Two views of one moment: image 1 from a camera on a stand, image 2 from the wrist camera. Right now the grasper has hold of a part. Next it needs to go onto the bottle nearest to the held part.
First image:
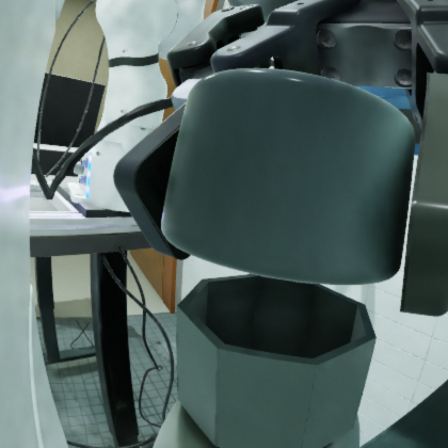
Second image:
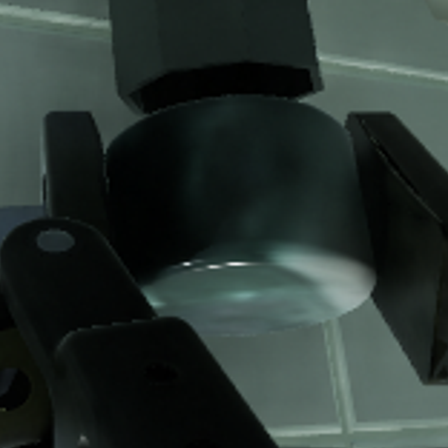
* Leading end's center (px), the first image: [280, 261]
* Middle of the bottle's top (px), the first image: [280, 308]
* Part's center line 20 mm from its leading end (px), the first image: [301, 134]
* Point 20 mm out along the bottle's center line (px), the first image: [297, 185]
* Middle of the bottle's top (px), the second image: [222, 92]
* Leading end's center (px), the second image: [223, 145]
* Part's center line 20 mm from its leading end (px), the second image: [240, 279]
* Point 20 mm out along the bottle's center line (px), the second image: [241, 226]
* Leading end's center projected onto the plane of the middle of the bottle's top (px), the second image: [215, 93]
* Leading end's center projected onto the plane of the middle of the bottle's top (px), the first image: [274, 307]
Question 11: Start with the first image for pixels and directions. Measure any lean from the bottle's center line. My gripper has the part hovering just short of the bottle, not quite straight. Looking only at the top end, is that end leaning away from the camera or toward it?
Away from the camera.
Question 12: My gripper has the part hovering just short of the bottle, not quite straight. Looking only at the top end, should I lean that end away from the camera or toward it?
Toward the camera.
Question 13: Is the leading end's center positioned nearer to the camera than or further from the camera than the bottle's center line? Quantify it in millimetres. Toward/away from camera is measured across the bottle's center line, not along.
Further, 0.3 mm
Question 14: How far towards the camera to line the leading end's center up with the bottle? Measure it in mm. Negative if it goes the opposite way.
0.3
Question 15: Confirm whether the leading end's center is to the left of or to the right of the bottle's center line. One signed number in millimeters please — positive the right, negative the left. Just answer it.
-1.0
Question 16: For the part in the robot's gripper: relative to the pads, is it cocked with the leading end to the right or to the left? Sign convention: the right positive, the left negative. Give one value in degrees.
-1
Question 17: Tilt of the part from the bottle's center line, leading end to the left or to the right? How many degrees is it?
Left, 1°
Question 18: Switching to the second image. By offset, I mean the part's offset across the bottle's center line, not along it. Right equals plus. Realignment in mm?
1.0 mm
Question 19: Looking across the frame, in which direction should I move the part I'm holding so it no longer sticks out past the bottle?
To the right.
